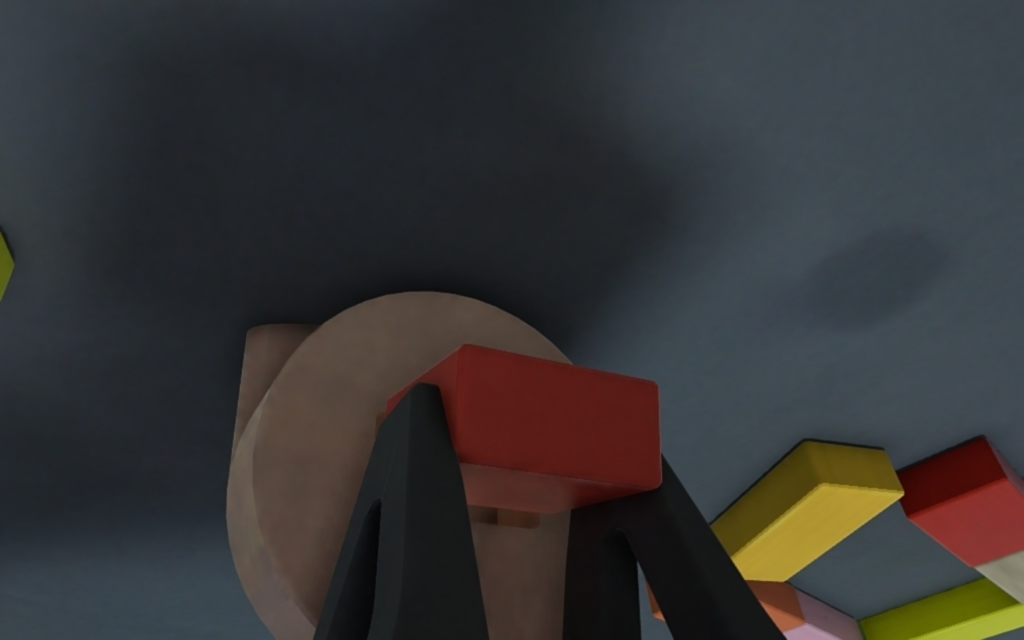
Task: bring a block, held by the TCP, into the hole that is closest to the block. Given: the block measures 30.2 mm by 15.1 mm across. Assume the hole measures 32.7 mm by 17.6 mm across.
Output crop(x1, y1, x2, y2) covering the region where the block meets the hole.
crop(220, 240, 620, 640)
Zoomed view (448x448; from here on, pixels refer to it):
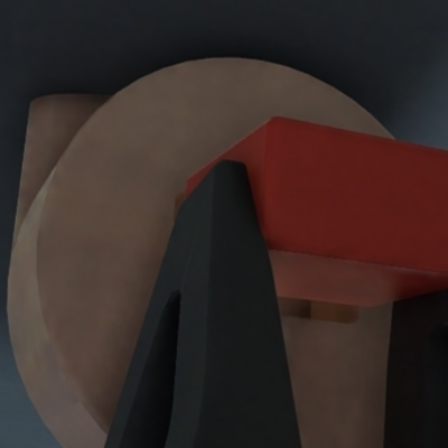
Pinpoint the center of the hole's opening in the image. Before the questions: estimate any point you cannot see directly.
(268, 258)
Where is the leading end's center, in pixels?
(281, 243)
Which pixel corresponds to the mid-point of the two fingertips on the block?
(330, 201)
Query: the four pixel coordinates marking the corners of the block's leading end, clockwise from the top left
(184, 175), (375, 207), (373, 308), (173, 285)
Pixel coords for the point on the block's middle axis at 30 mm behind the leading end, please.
(388, 197)
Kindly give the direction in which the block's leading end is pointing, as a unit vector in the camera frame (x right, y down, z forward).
[-0.45, 0.31, 0.84]
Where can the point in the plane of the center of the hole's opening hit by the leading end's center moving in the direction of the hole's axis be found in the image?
(234, 275)
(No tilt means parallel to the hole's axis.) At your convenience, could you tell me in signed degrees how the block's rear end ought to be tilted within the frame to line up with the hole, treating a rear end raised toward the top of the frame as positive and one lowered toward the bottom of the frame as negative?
+6°
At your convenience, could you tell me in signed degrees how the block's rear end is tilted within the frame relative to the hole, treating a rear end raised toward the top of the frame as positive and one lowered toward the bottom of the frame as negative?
-6°
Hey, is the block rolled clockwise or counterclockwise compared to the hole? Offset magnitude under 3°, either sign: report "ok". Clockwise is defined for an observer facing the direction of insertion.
ok
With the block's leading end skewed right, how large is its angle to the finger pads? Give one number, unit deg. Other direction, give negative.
1
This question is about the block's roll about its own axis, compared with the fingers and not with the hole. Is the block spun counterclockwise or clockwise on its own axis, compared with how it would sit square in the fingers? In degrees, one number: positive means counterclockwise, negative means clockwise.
0
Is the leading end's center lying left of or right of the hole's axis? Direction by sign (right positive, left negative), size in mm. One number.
-5.7
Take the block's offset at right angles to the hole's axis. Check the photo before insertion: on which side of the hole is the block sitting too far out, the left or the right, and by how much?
The left, 5.7 mm
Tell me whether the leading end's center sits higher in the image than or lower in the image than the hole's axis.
lower
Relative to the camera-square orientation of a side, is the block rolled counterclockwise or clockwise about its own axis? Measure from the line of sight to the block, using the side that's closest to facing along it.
clockwise
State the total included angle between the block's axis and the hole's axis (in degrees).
6°
